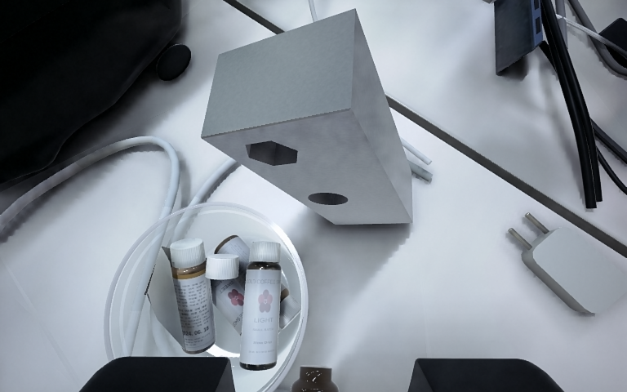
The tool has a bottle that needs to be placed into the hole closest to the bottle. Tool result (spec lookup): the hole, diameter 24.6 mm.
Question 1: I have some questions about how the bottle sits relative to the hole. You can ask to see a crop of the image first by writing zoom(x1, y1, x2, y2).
zoom(160, 62, 490, 392)
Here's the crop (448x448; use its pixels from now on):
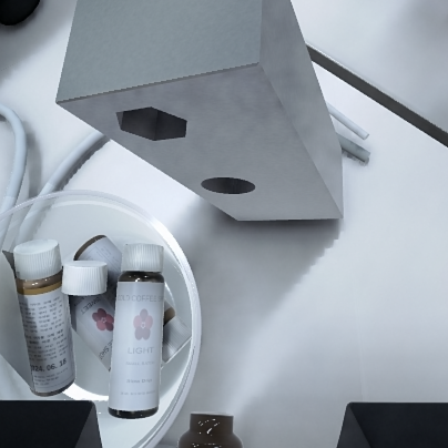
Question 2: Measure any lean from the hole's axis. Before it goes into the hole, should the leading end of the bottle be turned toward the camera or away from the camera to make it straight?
toward
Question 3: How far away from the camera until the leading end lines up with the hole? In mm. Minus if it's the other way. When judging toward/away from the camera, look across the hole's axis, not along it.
6
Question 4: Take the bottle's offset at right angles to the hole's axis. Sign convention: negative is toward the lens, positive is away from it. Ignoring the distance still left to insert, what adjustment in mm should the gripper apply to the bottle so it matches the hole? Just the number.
6
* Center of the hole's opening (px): [228, 186]
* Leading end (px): [211, 414]
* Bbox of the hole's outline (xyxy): [200, 177, 255, 194]
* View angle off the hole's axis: 73 degrees
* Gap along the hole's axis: 90 mm
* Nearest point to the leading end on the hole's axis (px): [213, 410]
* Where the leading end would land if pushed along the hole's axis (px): [227, 181]
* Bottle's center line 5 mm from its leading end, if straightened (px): [210, 429]
